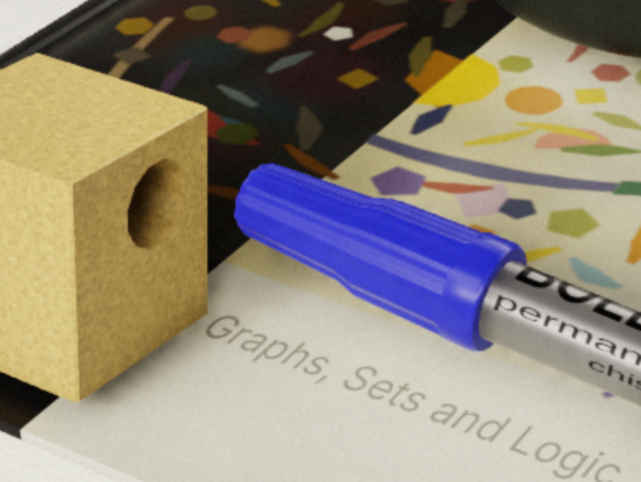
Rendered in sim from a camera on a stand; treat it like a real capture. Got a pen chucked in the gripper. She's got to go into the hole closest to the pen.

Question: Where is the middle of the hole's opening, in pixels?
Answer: (157, 204)
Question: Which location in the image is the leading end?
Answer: (253, 196)
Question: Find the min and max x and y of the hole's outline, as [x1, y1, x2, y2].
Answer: [127, 158, 185, 249]
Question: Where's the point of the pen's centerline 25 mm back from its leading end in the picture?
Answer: (372, 246)
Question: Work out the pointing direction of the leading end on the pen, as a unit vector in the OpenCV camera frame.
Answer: [-0.84, -0.34, 0.42]
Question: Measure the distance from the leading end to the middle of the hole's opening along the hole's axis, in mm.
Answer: 15.1
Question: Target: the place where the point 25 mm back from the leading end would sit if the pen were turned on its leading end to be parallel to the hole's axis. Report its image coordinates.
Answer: (372, 236)
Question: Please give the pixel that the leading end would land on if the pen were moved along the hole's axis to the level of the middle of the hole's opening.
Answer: (185, 173)
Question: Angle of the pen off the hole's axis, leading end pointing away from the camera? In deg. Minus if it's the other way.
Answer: -4
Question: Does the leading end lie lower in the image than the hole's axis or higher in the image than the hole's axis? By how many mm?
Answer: 6.9 mm higher
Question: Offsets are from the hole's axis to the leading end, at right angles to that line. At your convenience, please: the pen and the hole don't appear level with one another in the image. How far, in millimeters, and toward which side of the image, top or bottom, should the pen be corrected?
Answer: Toward the bottom, 6.9 mm
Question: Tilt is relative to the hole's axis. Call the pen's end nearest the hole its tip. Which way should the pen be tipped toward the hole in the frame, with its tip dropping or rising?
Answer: dropping
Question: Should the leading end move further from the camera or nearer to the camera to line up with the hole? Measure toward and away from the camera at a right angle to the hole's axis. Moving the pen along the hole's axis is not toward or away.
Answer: Nearer
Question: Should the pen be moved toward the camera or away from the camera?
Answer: toward the camera
